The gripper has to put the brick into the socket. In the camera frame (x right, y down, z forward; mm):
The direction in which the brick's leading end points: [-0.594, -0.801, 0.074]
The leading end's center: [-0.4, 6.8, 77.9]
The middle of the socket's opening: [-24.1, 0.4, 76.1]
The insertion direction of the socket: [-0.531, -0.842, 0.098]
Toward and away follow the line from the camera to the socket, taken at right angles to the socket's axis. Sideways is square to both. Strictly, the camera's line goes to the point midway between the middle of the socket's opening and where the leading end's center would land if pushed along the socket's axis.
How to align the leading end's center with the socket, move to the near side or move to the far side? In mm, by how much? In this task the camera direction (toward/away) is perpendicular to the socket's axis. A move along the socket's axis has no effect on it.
0.8 mm to the near side
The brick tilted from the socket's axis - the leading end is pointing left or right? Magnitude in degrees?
4.5° left
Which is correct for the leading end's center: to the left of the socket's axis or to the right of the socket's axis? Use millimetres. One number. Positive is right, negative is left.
+17.0
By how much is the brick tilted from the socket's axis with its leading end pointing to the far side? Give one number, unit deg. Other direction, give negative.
-0.6
